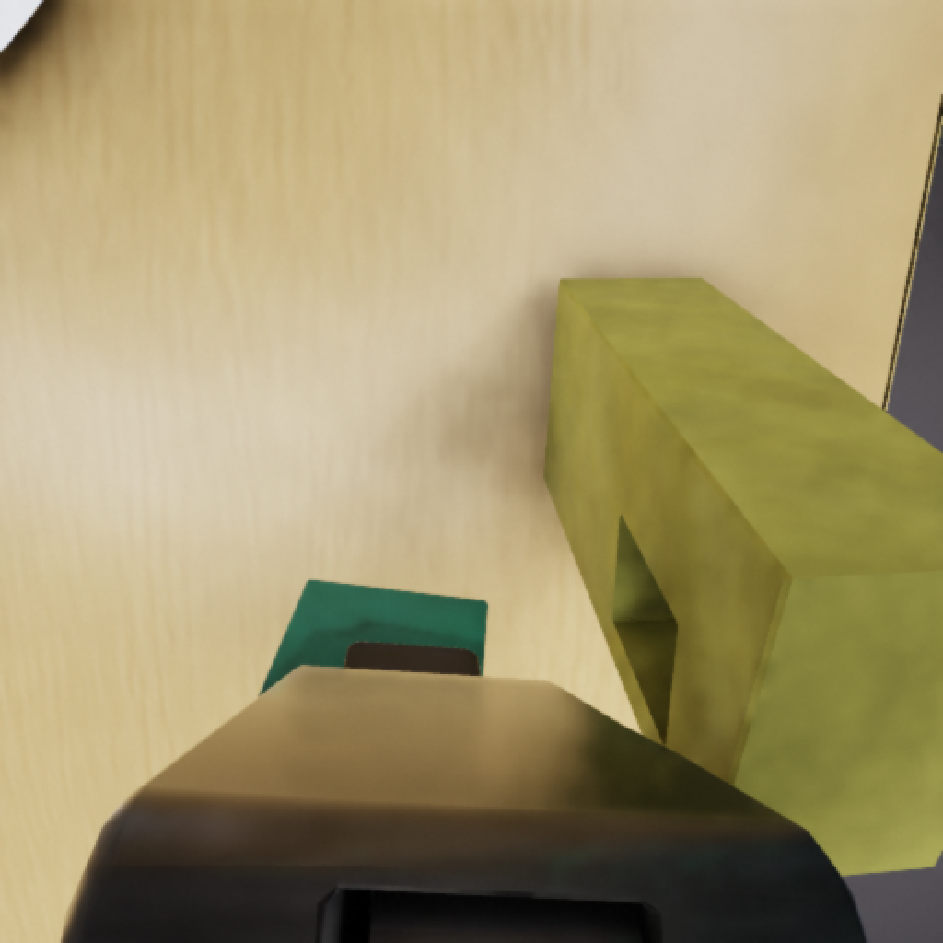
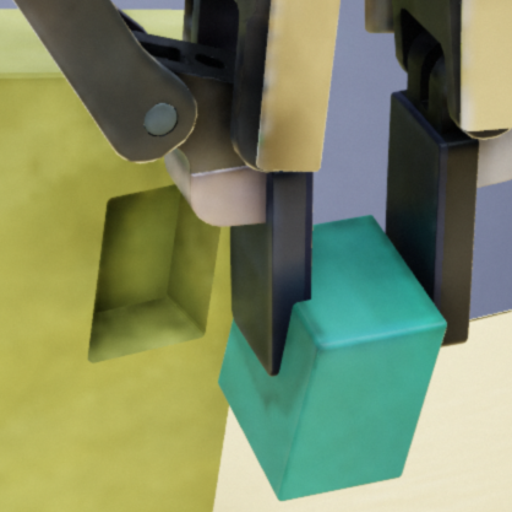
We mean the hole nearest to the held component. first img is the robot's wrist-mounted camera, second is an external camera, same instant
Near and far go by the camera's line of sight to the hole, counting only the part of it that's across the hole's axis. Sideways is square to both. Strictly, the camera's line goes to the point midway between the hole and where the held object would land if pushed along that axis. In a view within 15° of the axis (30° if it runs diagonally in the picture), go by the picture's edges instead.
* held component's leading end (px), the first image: [478, 709]
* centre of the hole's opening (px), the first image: [640, 621]
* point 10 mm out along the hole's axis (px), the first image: [586, 624]
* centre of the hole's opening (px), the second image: [157, 269]
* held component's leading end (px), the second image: [293, 298]
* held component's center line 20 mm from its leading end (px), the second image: [335, 366]
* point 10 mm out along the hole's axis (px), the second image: [179, 291]
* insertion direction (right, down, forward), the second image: [-0.36, -0.40, 0.85]
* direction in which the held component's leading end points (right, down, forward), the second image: [-0.27, -0.55, 0.79]
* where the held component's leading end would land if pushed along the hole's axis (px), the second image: [221, 232]
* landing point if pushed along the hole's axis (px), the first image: [643, 698]
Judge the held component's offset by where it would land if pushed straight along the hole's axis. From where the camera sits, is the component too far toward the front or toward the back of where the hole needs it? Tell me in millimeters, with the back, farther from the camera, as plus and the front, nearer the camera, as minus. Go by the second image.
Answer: +4.5 mm
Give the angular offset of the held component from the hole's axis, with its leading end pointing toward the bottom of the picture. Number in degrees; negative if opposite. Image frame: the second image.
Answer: -10
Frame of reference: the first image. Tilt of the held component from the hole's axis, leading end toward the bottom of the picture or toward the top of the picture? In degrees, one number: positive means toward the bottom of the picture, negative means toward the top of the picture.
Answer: 10
